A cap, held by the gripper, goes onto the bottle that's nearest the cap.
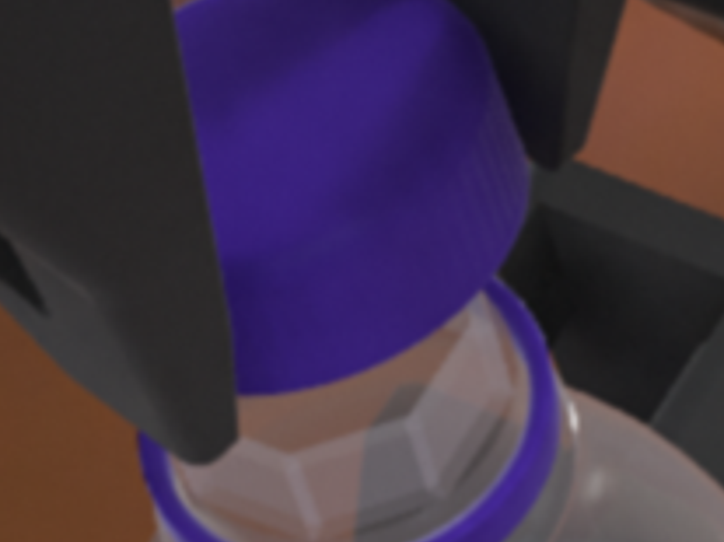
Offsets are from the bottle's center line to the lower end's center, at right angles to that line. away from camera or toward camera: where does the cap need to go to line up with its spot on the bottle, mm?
toward camera, 1.3 mm
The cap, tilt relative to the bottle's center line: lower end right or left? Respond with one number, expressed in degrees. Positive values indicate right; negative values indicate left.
5
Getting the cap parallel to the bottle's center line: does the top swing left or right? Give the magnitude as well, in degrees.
Right, 5 degrees
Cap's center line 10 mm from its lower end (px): (263, 124)
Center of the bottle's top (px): (312, 320)
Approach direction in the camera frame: [0.11, 0.53, 0.84]
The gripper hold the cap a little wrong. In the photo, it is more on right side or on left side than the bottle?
Right side
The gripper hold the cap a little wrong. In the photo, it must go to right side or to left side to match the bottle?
Left side
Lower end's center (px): (317, 235)
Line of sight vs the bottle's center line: 40 degrees
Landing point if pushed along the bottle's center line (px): (338, 296)
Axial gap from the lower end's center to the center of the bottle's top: 6.6 mm
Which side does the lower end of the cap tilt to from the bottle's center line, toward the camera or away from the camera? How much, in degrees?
Toward, 11 degrees
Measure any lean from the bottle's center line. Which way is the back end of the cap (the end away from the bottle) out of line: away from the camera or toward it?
Away from the camera
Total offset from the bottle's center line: 2.5 mm
